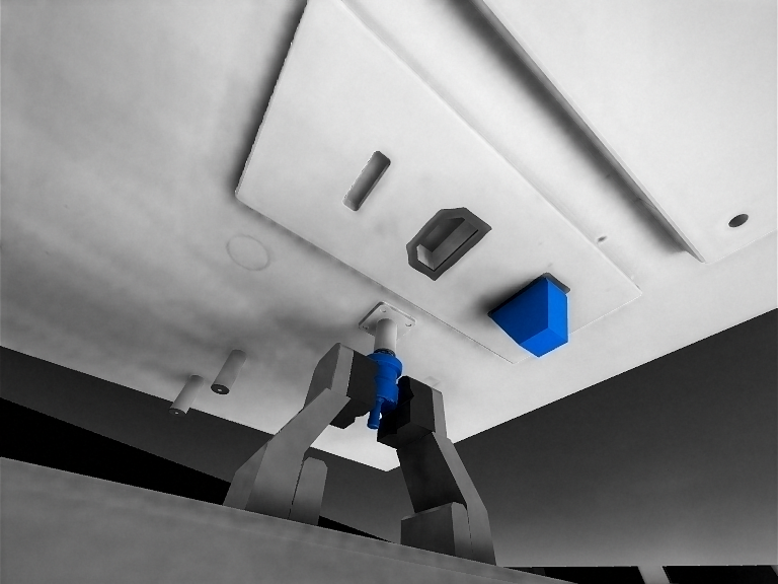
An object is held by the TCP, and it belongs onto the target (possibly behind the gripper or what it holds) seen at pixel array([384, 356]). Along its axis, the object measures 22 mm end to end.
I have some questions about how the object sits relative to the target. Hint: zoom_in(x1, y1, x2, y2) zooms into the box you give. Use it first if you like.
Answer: zoom_in(330, 350, 460, 480)
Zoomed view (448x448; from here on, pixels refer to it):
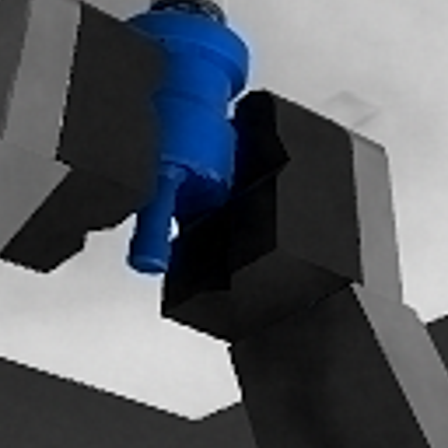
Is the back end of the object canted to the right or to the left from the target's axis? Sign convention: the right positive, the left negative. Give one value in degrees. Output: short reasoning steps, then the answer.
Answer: Leading end at (179, 47)
20 mm back along its center line: (150, 243)
If it were straight, that would be at (162, 237)
The difference has a component of 11.4 px to the left
At about 11.25 px/mm, that's 11.4 / 11.25 = 1.0 mm
Its back end leans asin(1.0 / 20) = 3° that way, so its leading end points to the right
Answer: -3
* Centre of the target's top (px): (186, 23)
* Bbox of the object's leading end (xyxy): [110, 7, 250, 83]
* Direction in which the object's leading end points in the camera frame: [0.12, -0.71, 0.70]
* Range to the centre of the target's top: 10.9 cm
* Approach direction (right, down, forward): [0.06, -0.65, 0.75]
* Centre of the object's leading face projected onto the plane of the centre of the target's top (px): (182, 22)
